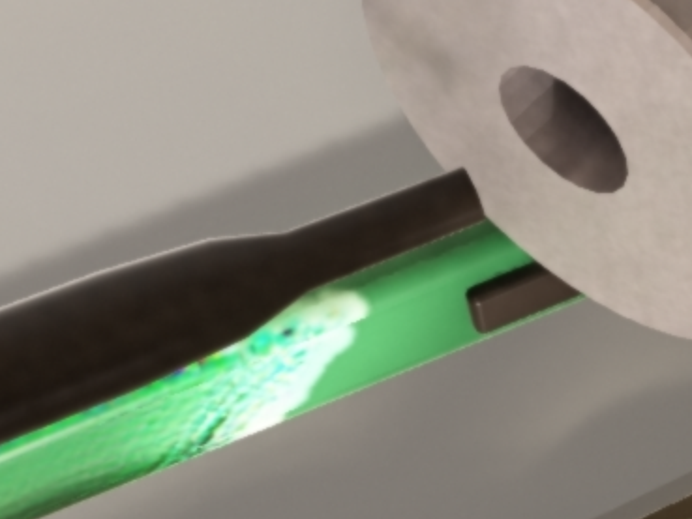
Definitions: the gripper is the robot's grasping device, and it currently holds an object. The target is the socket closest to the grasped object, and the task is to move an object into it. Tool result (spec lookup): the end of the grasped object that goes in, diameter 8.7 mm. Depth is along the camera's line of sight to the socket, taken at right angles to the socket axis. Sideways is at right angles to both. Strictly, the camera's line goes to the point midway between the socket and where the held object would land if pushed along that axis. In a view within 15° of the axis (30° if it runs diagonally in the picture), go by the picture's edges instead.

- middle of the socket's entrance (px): [561, 129]
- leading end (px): [473, 193]
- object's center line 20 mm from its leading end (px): [201, 298]
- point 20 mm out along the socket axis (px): [360, 321]
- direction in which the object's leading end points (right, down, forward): [0.93, -0.36, -0.01]
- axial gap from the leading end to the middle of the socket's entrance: 5.5 mm
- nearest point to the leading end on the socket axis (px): [508, 180]
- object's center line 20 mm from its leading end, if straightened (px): [270, 384]
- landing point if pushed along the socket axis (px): [525, 144]
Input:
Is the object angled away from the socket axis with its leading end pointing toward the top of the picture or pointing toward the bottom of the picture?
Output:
down
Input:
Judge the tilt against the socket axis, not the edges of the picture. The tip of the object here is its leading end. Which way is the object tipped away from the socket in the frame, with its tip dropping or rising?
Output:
dropping
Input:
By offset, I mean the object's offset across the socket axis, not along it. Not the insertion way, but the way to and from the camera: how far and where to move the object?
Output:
5.2 mm closer to the camera
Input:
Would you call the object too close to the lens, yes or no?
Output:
No
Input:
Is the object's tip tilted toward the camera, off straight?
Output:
Yes.
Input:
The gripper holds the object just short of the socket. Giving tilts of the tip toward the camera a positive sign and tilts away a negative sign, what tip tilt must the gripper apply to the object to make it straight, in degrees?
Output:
-17°
